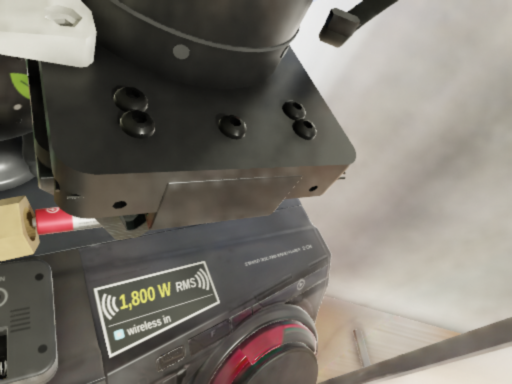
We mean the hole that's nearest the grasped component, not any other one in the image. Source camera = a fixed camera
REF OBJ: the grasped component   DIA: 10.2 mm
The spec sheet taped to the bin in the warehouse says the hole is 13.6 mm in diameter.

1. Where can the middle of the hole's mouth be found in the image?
(29, 224)

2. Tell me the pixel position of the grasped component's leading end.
(32, 222)

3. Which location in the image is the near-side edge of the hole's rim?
(24, 225)

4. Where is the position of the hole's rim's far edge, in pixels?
(34, 223)

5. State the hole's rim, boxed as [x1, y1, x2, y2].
[23, 206, 35, 241]

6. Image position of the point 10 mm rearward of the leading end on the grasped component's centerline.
(61, 219)

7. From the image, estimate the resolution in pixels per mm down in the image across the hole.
2.6

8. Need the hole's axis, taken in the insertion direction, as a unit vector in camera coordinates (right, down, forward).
[-0.93, 0.20, -0.31]

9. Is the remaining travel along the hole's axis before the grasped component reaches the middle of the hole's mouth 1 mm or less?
Yes

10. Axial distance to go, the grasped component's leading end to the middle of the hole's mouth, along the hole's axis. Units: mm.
0.8 mm

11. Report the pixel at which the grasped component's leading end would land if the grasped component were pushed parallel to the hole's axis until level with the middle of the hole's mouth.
(30, 223)

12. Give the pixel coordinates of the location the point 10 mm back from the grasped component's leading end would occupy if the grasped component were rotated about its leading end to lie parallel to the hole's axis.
(60, 217)

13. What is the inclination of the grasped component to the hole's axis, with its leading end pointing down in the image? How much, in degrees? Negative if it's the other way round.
-6

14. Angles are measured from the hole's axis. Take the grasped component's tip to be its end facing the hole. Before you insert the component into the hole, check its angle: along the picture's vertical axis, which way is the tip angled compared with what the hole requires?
Up

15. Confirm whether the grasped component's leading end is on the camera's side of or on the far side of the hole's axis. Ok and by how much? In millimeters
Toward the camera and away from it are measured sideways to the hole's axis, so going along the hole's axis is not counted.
Far side, 0.6 mm

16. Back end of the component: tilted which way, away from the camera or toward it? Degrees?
Away from the camera, 12°
